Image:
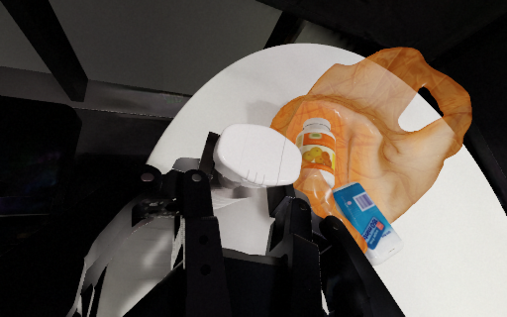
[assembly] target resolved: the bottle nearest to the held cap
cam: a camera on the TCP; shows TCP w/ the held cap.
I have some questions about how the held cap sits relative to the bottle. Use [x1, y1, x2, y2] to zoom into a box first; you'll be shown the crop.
[190, 110, 300, 220]
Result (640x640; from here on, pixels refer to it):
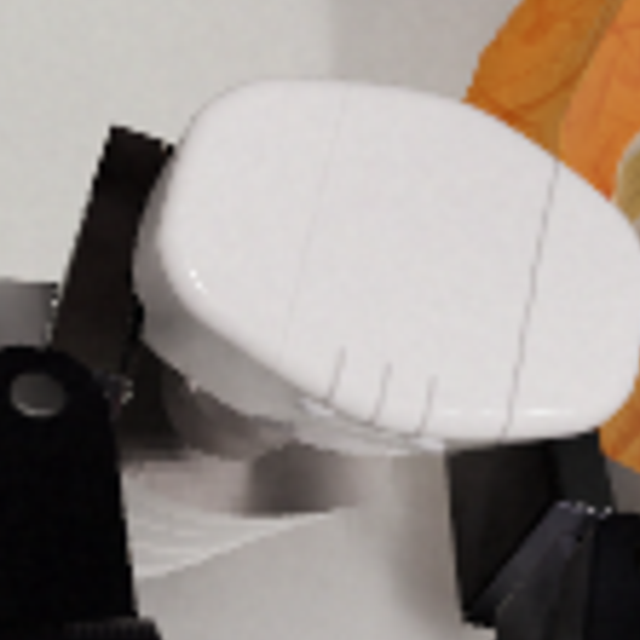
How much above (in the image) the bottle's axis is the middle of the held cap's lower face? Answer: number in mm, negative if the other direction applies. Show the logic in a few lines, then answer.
Leading end at (349, 300), bottle at (262, 365)
Gap along the axis ≈ 17.4 mm
Pushed straight on, it lands at (292, 345)
Its miss has a component of 23.7 px toward the top of the picture
Scale that way ≈ 8.29 px/mm
Offset = 23.7 / 8.29 = 2.9 mm
=> 2.9
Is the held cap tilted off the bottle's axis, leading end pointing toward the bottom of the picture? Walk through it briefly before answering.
Leading end at (349, 300)
20 mm back along its center line: (426, 258)
If it were straight, that would be at (436, 233)
The difference has a component of 26.0 px toward the bottom of the picture
At about 10.59 px/mm, that's 26.0 / 10.59 = 2.5 mm
Its tail end leans asin(2.5 / 20) = 7° that way, so its leading end points toward the top of the picture
=> no
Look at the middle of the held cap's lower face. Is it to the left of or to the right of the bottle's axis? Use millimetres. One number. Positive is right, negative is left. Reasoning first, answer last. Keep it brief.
Leading end at (349, 300), bottle at (262, 365)
Gap along the axis ≈ 17.4 mm
Pushed straight on, it lands at (292, 345)
Its miss has a component of 29.8 px right
Scale that way ≈ 8.22 px/mm
Offset = 29.8 / 8.22 = 3.6 mm
=> 3.6
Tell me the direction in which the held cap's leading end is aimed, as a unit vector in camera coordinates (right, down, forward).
[-0.35, 0.20, 0.92]
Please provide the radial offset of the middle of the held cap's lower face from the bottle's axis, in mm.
4.6 mm
